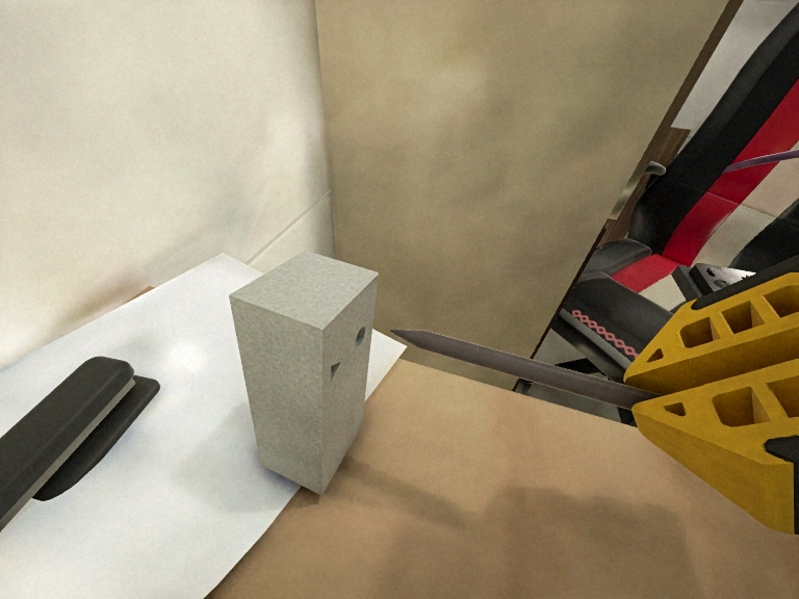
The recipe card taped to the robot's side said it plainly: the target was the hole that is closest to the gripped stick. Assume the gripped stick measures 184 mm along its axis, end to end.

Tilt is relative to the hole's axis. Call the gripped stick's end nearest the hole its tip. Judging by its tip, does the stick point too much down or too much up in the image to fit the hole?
down
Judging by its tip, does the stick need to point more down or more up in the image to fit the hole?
up
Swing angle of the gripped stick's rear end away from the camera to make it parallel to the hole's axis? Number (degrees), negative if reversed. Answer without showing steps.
2
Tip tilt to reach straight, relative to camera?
2° toward the camera.
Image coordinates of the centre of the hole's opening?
(360, 337)
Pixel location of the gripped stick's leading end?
(390, 330)
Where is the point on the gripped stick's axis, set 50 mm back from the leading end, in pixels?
(506, 363)
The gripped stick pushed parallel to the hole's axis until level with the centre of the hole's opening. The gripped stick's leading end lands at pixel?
(366, 322)
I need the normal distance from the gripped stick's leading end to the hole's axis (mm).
7.2 mm
